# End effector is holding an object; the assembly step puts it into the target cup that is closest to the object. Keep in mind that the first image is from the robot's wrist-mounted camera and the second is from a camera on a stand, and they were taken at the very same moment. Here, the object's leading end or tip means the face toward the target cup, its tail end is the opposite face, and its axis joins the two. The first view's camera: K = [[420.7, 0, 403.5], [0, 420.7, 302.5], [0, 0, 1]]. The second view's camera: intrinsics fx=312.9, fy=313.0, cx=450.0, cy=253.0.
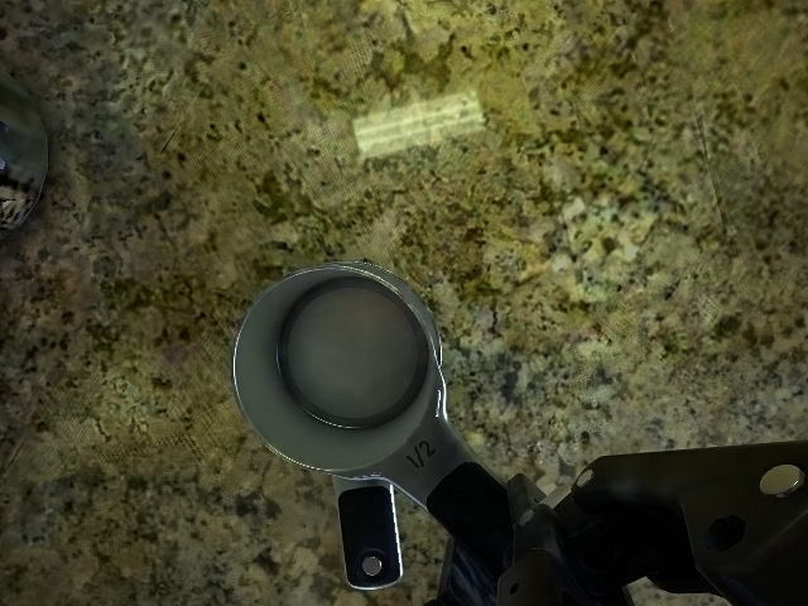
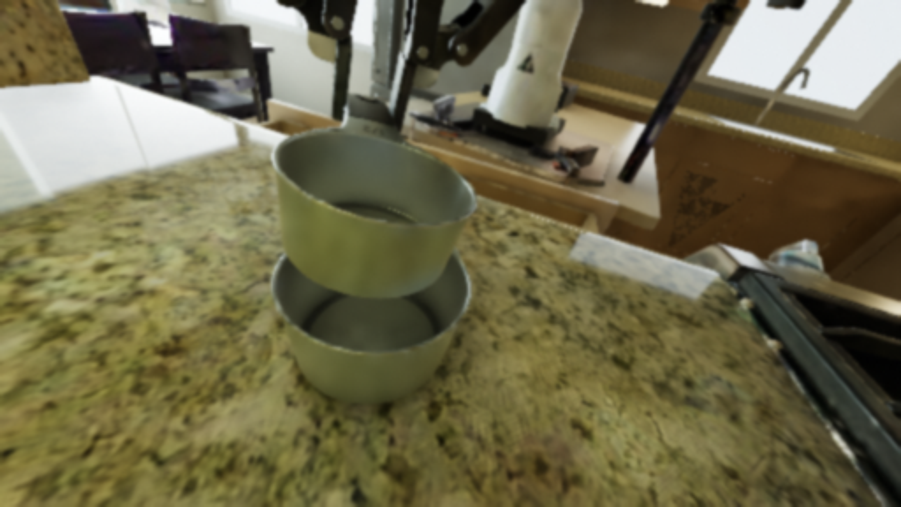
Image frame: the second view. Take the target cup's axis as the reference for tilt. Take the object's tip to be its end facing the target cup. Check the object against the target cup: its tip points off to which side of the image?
Left
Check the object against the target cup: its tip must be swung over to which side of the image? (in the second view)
Right
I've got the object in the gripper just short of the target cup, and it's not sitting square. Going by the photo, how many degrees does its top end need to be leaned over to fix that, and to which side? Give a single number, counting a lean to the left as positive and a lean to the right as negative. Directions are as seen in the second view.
6.4°
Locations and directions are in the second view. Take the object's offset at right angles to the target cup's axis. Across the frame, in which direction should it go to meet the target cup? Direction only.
right
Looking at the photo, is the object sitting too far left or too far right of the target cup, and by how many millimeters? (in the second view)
Too far left, 4.8 mm
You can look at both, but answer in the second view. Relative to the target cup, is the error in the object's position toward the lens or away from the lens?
Away from the lens
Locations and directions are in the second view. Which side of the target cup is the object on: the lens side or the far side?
the far side
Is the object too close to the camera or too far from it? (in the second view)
Too far
